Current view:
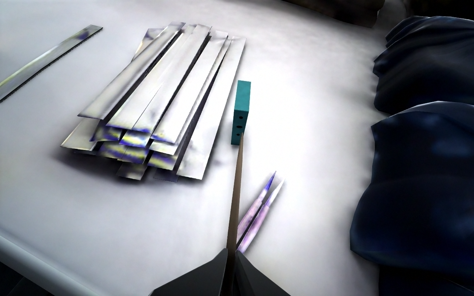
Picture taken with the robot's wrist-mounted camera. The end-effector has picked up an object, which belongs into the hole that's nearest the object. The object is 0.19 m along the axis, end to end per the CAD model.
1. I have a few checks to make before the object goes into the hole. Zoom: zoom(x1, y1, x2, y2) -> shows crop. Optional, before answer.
zoom(190, 90, 290, 190)
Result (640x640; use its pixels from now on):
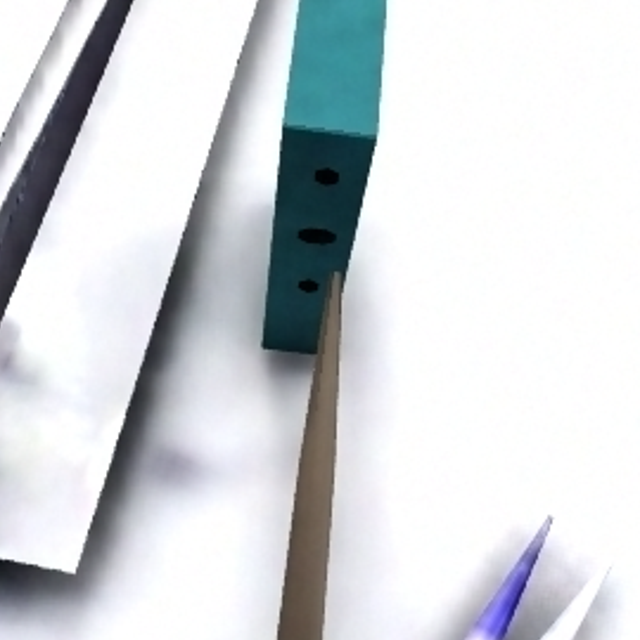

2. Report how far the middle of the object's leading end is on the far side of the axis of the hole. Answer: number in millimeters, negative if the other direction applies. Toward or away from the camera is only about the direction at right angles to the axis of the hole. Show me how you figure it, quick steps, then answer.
Leading end at [335, 276], hole at [316, 236]
Gap along the axis ≈ 10.7 mm
Pushed straight in, it lands at [340, 226]
Its miss has a component of 12.1 px towards the camera
Scale that way ≈ 3.4 px/mm
Offset = 12.1 / 3.4 = 3.6 mm
Answer: -3.6

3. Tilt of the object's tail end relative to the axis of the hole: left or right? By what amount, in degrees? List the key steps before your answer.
Leading end at [335, 276]
50 mm back along its center line: [307, 558]
If it were straight, that would be at [310, 558]
The difference has a component of 2.7 px left
At about 6.85 px/mm, that's 2.7 / 6.85 = 0.4 mm
Its tail end leans asin(0.4 / 50) = 0° that way
Answer: 0°
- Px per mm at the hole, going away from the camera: 3.3
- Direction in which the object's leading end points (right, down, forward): [0.10, -0.88, 0.47]
